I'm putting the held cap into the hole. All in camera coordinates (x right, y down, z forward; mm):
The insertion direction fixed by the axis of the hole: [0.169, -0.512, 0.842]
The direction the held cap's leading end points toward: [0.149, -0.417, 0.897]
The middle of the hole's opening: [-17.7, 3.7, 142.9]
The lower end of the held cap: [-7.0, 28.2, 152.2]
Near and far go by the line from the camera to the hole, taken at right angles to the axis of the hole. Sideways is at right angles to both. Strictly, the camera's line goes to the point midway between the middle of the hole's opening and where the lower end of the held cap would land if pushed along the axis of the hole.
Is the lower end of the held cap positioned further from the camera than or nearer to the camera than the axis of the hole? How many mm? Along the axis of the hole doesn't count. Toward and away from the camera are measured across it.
Further, 20.4 mm
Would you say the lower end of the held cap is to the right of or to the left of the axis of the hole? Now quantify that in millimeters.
Right, 19.3 mm
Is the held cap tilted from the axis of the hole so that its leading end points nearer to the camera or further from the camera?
Further
